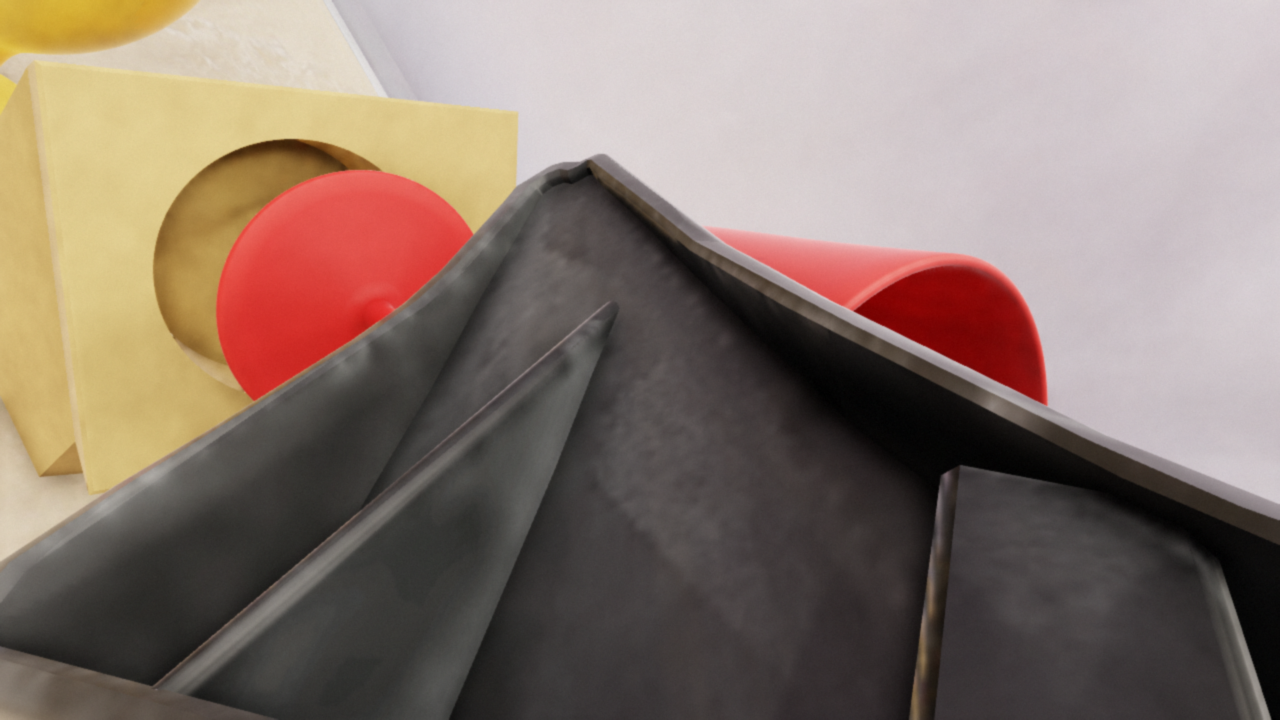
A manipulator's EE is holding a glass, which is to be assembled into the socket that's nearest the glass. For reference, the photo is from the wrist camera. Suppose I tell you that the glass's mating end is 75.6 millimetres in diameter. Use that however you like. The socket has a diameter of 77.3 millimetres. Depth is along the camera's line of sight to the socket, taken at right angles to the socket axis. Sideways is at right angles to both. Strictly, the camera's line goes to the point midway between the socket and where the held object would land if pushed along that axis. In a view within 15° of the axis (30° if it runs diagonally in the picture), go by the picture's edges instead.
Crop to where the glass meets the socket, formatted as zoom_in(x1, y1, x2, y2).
zoom_in(0, 20, 610, 630)
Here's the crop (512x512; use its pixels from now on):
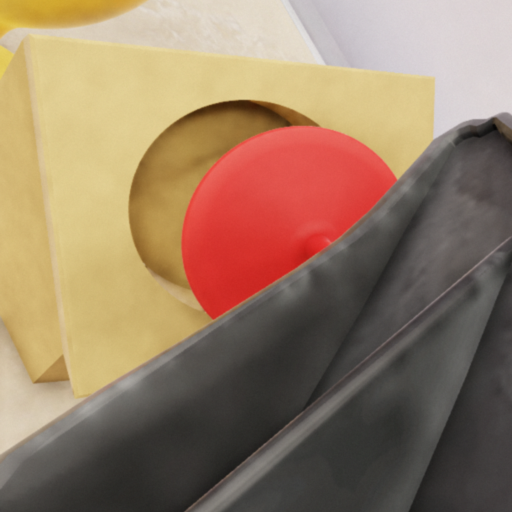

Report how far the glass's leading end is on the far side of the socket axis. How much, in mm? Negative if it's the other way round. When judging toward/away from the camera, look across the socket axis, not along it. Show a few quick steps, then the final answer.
Leading end at [306, 241], socket at [257, 214]
Gap along the axis ≈ 24.6 mm
Pushed straight in, it lands at [281, 228]
Its miss has a component of 28.1 px to the far side
Scale that way ≈ 2.85 px/mm
Offset = 28.1 / 2.85 = 9.9 mm
Answer: 9.9
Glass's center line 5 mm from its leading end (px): [312, 245]
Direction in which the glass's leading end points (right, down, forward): [-0.64, -0.26, 0.72]
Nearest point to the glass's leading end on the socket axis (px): [280, 226]
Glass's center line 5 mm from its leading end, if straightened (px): [311, 245]
